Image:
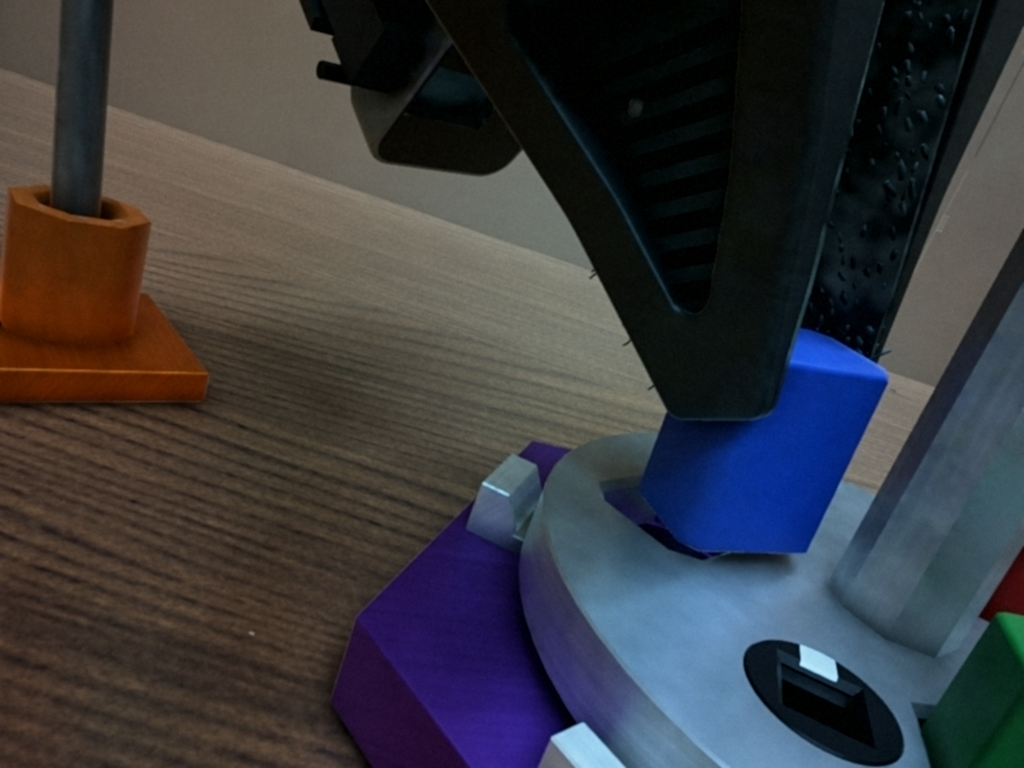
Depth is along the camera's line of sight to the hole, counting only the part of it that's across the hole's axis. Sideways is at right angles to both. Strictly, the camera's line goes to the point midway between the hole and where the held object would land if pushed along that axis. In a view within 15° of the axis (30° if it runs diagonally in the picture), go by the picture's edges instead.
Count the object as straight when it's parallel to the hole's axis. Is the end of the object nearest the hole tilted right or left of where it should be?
right

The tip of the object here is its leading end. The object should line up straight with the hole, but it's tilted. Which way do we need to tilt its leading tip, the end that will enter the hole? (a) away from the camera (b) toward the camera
b

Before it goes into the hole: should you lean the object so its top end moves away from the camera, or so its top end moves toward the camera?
away

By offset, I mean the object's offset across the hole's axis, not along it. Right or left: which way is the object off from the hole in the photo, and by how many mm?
Right, 6 mm

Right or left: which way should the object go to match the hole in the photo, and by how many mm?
Left, 6 mm

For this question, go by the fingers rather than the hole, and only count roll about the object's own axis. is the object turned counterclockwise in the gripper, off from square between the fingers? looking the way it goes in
no

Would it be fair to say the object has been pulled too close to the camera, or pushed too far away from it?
pulled

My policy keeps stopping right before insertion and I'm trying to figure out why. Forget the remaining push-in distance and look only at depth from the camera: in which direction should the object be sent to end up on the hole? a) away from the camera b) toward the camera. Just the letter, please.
a

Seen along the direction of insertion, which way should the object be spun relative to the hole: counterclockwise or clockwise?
It should be spun counterclockwise.

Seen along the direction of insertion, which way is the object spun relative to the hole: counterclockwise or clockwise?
It's spun clockwise.

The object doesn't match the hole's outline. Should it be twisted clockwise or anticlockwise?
anticlockwise
